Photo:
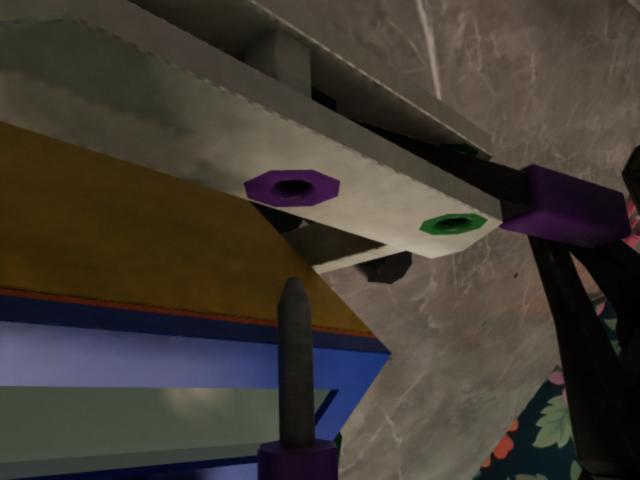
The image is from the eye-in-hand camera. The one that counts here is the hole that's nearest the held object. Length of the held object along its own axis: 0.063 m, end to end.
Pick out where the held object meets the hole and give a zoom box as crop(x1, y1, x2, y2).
crop(130, 110, 500, 480)
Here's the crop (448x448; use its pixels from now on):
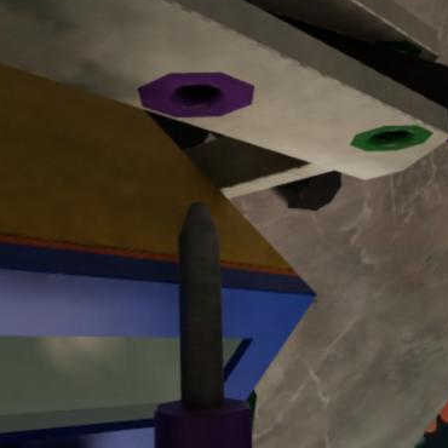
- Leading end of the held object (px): (198, 202)
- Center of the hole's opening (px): (196, 96)
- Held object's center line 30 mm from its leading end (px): (203, 419)
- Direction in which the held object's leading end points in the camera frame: [-0.03, -0.98, 0.17]
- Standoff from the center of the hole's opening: 16.0 mm
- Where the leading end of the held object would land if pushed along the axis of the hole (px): (196, 101)
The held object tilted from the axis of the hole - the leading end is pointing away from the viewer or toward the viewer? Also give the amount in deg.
Toward, 7.9°
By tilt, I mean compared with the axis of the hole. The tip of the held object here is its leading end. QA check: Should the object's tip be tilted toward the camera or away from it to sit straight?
The tip should be tilted 7.9° away from the camera.
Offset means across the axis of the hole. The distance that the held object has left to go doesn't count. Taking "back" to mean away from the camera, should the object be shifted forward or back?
forward
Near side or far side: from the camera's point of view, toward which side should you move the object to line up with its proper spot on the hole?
Near side
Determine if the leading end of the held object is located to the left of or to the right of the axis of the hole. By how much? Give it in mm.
Left, 0.1 mm
